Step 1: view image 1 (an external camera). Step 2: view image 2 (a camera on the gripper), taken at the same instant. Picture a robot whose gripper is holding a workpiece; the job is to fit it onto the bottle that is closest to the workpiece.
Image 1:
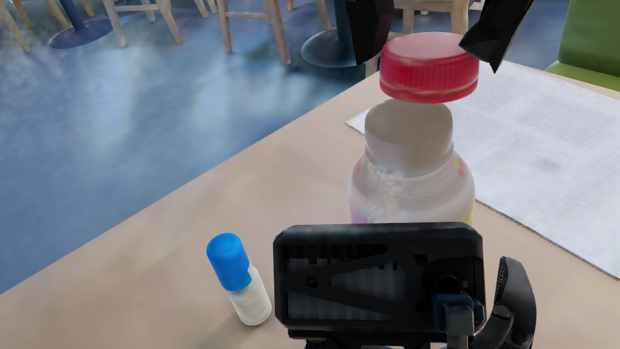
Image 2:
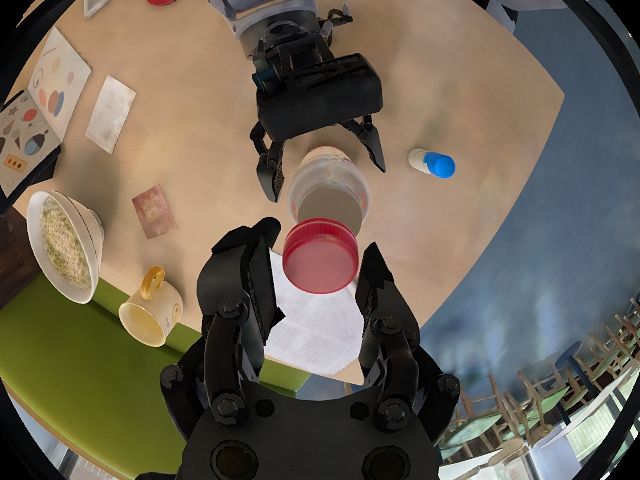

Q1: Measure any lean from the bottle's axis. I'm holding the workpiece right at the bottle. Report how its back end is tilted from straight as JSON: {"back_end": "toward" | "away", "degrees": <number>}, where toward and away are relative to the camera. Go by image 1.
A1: {"back_end": "away", "degrees": 9}
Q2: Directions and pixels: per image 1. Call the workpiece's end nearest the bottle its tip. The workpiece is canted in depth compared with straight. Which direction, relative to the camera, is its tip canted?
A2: Toward the camera
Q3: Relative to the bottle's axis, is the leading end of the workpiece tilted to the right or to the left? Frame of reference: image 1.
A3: left
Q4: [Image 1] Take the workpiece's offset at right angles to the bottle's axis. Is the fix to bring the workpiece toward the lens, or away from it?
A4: Toward the lens, 12.3 mm.
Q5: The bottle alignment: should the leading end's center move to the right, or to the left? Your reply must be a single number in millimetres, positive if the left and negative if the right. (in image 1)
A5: 8.4
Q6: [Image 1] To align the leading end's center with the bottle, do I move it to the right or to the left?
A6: left
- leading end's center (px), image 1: [427, 84]
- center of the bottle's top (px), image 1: [407, 117]
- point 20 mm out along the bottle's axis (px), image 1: [406, 77]
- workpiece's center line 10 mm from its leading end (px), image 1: [428, 62]
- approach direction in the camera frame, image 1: [0.16, 0.74, 0.65]
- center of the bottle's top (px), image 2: [330, 220]
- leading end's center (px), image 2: [320, 249]
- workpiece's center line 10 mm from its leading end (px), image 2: [320, 259]
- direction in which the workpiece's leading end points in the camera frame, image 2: [0.02, -0.55, 0.84]
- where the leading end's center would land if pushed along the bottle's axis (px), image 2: [320, 242]
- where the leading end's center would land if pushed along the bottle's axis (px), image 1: [427, 101]
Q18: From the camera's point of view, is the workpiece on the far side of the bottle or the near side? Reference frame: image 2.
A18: The far side
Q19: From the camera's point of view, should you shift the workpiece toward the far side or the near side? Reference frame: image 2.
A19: The near side
